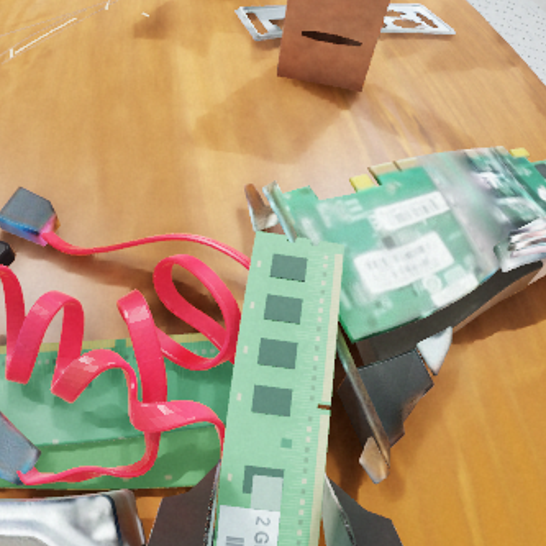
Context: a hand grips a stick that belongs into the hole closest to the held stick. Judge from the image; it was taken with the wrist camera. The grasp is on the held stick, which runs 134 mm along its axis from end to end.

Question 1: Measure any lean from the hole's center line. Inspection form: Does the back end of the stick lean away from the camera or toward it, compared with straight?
The back end leans 5° away from the camera.

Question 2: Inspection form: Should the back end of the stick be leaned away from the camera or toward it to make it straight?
The back end should be leaned 5° toward the camera.

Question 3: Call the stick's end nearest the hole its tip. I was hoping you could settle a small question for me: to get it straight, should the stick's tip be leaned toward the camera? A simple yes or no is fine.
No
